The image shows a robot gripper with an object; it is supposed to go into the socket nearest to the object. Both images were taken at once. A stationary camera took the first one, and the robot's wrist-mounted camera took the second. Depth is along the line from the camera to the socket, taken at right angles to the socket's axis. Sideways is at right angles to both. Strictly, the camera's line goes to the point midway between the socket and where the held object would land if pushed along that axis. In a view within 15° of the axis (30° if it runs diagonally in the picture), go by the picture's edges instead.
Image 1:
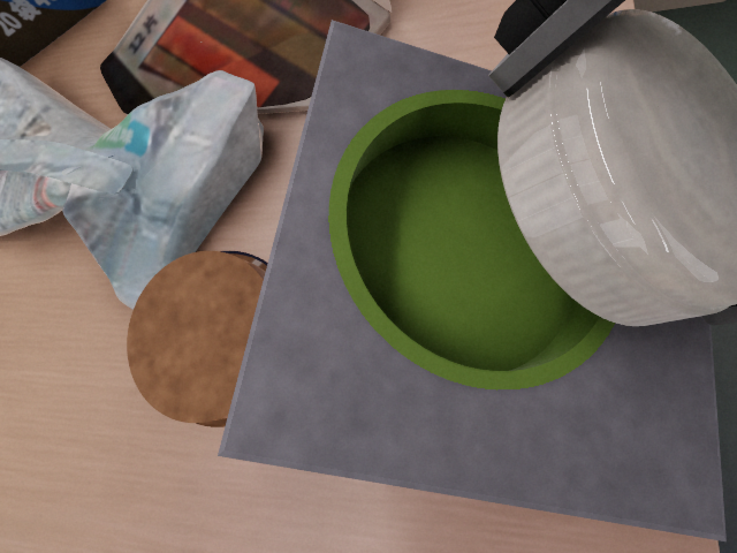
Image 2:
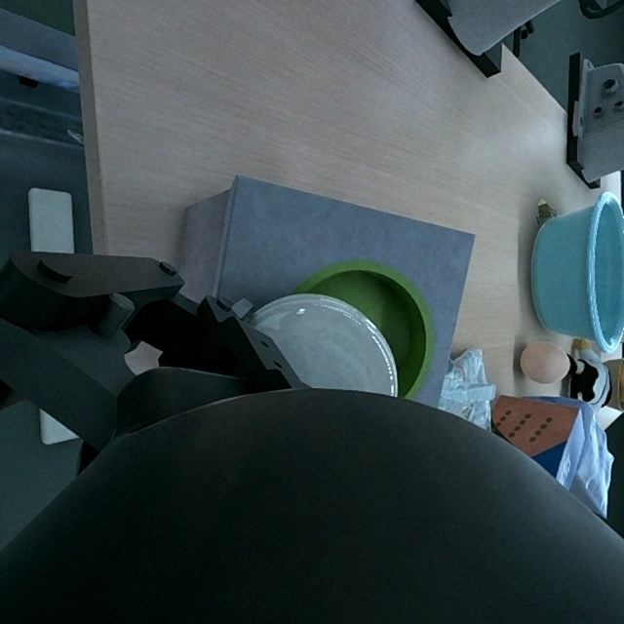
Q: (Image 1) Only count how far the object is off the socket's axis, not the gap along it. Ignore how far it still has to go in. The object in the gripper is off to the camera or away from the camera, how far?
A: Away from the camera, 26 mm.

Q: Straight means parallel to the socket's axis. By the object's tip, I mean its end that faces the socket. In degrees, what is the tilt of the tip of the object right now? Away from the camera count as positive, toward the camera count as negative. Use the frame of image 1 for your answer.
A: -11.7°

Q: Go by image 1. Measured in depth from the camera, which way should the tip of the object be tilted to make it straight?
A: Away from the camera

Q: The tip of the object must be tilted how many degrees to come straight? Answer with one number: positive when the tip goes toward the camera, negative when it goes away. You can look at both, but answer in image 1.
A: -11.7°

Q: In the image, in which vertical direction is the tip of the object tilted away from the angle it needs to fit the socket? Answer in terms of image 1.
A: Up
